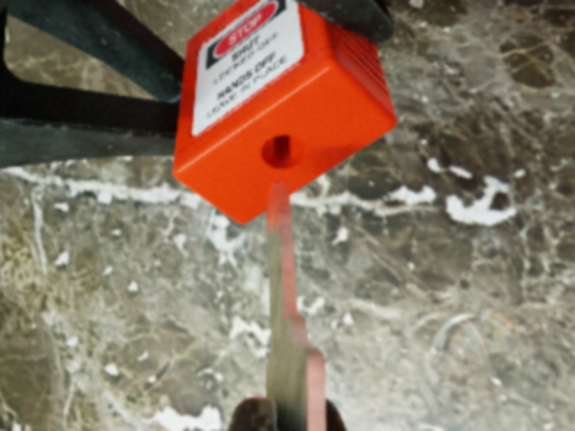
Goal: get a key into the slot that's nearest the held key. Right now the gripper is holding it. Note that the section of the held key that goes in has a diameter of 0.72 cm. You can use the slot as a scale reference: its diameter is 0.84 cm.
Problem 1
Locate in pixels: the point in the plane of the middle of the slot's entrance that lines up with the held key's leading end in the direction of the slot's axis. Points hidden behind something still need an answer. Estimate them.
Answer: (274, 152)
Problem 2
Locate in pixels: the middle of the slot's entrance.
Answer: (283, 152)
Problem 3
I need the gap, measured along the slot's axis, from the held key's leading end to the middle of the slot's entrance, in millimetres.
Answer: 8.7 mm
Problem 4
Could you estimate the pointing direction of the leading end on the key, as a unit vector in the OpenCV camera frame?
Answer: [-0.06, -0.59, 0.81]
